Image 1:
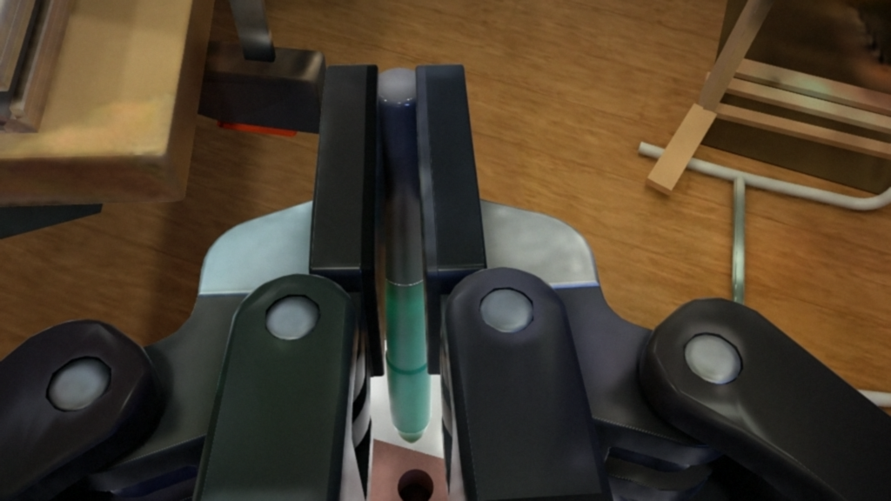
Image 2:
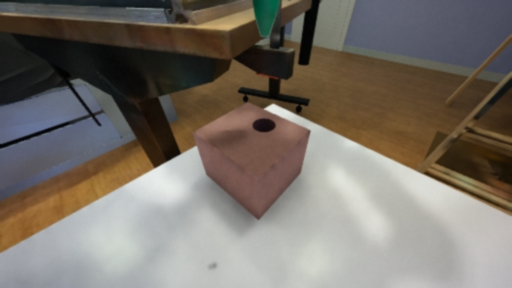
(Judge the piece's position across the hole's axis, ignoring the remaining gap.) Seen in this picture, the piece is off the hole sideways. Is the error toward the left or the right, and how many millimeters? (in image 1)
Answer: Toward the left, 2 mm
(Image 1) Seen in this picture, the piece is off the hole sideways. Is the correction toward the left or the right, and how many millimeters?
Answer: Toward the right, 2 mm
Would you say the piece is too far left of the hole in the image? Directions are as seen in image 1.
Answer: Yes
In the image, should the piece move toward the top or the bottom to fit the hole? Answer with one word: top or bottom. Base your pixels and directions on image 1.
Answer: bottom
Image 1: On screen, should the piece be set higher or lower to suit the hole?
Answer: lower
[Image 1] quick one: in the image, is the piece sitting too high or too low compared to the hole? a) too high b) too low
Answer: a
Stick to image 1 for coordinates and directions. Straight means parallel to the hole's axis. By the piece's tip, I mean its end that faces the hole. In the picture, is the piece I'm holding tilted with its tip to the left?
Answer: No
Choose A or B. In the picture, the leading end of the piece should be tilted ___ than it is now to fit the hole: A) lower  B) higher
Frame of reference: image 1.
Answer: B
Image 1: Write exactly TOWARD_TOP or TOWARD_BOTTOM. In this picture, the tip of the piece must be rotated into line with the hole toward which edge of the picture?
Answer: TOWARD_TOP
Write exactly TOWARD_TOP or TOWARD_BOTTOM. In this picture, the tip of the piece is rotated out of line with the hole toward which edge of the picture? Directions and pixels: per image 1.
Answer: TOWARD_BOTTOM
